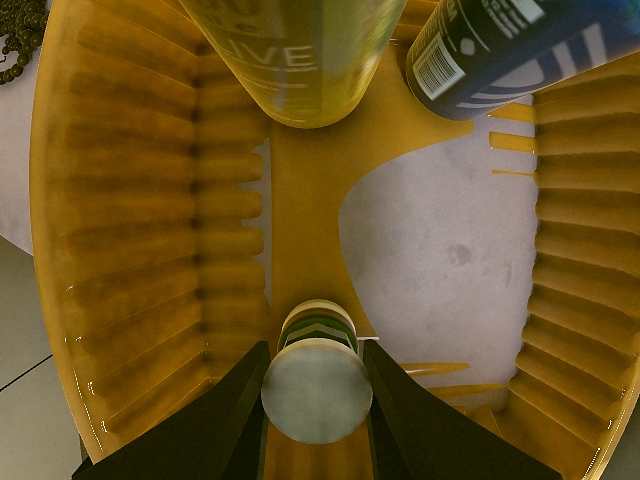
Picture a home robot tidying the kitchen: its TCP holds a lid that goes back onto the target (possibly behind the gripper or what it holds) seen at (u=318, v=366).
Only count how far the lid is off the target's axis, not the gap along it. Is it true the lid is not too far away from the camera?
No
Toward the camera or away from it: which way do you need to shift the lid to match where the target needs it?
Toward
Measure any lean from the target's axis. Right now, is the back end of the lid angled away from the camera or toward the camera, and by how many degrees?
Toward the camera, 12 degrees
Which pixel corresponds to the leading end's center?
x=317, y=387
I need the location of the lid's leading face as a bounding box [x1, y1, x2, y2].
[265, 337, 369, 432]
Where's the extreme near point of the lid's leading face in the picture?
x=317, y=337
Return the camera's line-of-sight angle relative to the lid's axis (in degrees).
21
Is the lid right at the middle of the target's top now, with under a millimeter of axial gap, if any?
no
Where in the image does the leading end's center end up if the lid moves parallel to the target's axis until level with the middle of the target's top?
x=317, y=372
